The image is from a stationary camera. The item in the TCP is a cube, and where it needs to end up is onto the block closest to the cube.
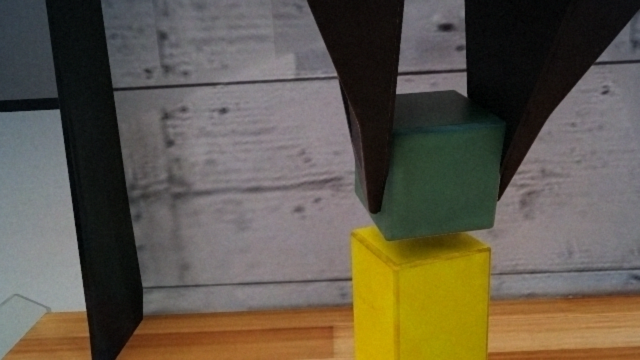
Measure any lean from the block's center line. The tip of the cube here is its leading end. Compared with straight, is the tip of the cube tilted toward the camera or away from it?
The tip is tilted 8° away from the camera.
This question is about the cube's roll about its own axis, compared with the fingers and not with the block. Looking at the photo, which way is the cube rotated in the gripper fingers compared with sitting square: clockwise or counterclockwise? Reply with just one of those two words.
counterclockwise
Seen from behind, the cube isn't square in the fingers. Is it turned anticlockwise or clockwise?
anticlockwise
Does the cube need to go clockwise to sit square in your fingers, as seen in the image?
Yes
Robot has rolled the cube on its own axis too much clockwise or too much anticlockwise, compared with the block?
clockwise
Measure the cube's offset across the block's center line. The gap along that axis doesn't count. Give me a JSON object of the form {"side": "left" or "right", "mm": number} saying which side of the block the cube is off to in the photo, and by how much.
{"side": "right", "mm": 0.8}
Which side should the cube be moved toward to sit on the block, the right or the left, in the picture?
left
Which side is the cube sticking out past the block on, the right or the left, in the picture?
right
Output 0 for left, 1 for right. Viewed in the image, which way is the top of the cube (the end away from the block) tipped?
1
